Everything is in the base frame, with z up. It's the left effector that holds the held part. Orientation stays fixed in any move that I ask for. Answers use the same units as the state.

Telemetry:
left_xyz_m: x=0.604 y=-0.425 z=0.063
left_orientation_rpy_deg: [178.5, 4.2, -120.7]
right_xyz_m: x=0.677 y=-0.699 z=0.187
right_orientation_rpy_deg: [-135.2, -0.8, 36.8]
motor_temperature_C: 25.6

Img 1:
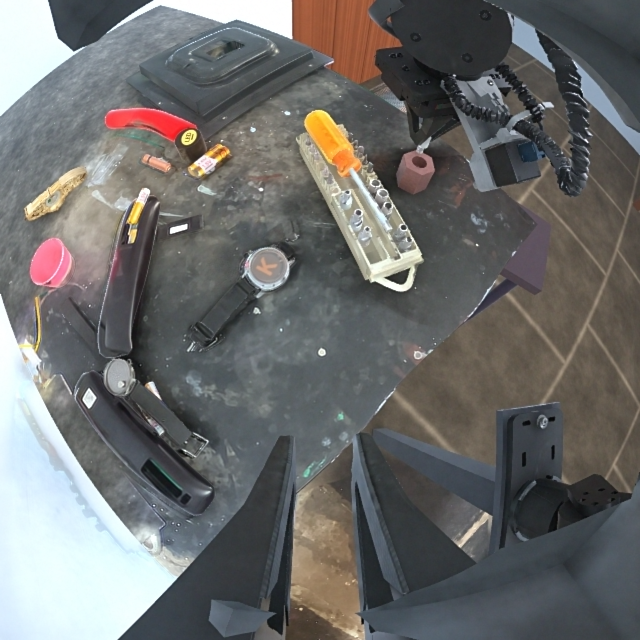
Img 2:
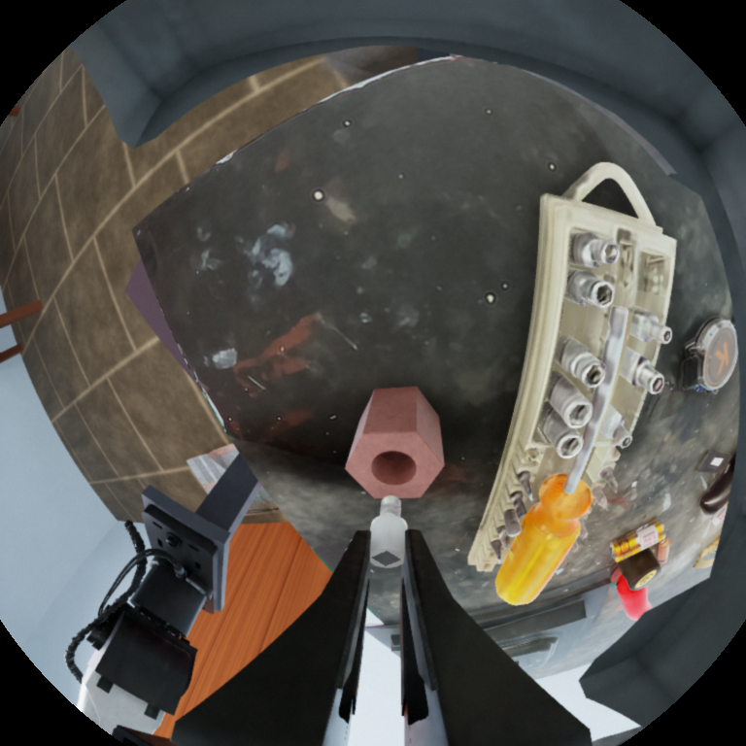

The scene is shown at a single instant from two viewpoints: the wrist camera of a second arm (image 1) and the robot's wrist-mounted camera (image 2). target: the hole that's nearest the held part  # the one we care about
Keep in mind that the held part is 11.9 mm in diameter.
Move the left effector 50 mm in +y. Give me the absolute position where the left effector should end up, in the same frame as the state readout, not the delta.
x=0.604 y=-0.375 z=0.063
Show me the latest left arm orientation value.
[178.5, 4.2, -120.7]
